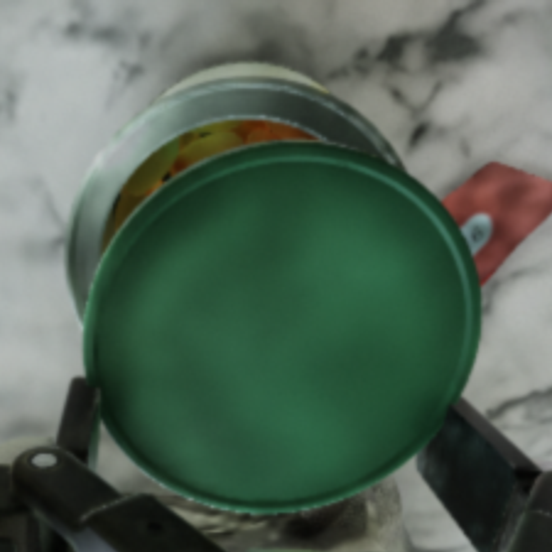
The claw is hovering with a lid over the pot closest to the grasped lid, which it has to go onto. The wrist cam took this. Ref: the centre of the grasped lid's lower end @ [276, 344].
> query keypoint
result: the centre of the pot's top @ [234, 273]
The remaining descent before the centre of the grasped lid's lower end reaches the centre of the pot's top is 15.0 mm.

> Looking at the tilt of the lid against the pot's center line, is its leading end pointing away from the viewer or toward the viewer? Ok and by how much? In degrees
3° away

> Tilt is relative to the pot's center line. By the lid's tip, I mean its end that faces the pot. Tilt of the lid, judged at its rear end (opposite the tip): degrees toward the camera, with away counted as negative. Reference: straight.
3°

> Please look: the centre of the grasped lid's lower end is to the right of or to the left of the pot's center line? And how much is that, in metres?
0.0087 m right

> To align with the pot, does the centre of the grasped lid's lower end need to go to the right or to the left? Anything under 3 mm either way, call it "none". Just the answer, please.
Left

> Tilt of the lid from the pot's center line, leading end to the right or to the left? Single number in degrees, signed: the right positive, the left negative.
-8

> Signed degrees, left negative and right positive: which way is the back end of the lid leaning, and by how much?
+8°

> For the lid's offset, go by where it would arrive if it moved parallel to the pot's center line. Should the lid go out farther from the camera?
No
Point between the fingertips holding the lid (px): [254, 399]
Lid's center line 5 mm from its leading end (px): [280, 353]
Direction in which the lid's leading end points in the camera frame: [-0.02, -0.46, 0.89]
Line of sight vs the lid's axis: 26°
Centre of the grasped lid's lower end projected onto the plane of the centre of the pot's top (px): [273, 317]
